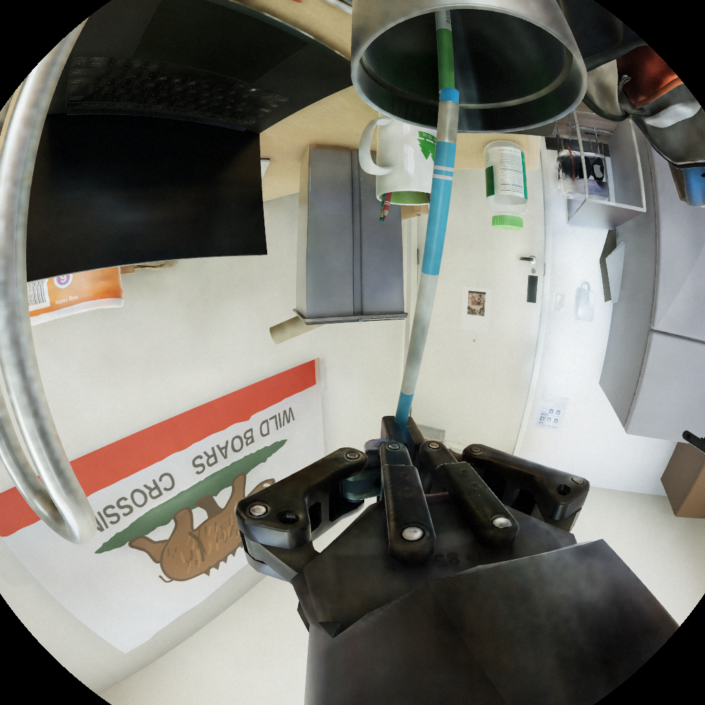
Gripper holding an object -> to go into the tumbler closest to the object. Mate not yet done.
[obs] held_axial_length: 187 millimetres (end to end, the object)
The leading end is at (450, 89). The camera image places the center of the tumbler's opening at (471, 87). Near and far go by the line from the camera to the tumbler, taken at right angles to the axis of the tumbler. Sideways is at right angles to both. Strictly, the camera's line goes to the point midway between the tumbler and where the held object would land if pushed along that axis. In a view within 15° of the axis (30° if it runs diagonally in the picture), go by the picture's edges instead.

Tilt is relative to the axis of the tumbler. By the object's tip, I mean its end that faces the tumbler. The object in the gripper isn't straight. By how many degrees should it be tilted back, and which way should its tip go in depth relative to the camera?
18°, tip away from the camera
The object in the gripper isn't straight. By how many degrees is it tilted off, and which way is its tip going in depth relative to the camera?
18°, tip toward the camera
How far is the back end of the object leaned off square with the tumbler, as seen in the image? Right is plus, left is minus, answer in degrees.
-9°
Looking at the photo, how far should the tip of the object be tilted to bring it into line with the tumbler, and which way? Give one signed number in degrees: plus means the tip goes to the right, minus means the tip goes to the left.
-9°
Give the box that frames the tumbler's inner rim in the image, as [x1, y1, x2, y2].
[356, 11, 581, 132]
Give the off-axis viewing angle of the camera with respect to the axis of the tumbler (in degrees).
55°
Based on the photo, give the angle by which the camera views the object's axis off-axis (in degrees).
73°
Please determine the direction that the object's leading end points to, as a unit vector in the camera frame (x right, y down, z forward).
[0.04, -0.81, -0.59]
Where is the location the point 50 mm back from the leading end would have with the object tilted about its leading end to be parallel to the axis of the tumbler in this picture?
(458, 227)
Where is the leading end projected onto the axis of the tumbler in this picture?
(472, 91)
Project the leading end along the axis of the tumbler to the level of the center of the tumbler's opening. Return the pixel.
(449, 84)
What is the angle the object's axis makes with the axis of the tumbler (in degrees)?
20°
